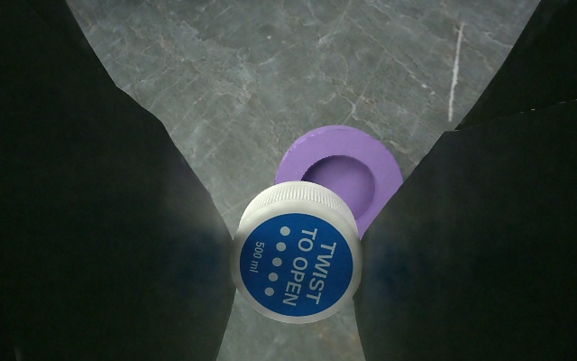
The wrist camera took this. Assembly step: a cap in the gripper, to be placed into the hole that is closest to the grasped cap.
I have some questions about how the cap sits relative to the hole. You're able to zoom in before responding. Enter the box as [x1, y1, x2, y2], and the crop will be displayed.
[180, 70, 470, 360]
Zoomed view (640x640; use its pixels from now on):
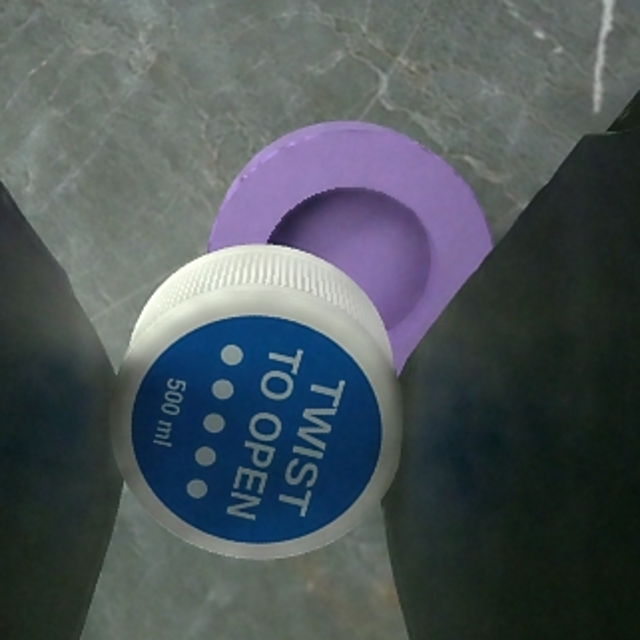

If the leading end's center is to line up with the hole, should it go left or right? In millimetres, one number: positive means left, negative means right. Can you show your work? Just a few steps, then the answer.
Leading end at (259, 370), hole at (349, 275)
Gap along the axis ≈ 58.7 mm
Pushed straight in, it lands at (268, 253)
Its miss has a component of 80.8 px left
Scale that way ≈ 5.4 px/mm
Offset = 80.8 / 5.4 = 15.0 mm
Answer: -15.0

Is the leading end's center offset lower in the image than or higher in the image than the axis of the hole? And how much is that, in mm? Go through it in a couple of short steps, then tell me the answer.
Leading end at (259, 370), hole at (349, 275)
Gap along the axis ≈ 58.7 mm
Pushed straight in, it lands at (268, 253)
Its miss has a component of 20.8 px up in the image
Scale that way ≈ 5.22 px/mm
Offset = 20.8 / 5.22 = 4.0 mm
Answer: higher, 4.0 mm

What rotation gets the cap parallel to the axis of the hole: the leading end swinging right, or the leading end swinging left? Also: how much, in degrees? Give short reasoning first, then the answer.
Leading end at (259, 370)
10 mm back along its center line: (257, 408)
If it were straight, that would be at (256, 405)
The difference has a component of 0.5 px right
At about 9.49 px/mm, that's 0.5 / 9.49 = 0.1 mm
Its rear end leans asin(0.1 / 10) = 1° that way, so its leading end points left
Answer: right, 1°
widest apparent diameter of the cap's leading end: 263 px
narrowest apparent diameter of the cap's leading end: 242 px
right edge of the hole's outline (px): (439, 276)
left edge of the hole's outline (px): (260, 273)
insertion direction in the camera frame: [0.05, -0.22, 0.97]
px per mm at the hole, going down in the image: 5.2
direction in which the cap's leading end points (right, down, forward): [0.05, -0.25, 0.97]
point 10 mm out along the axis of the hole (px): (353, 289)
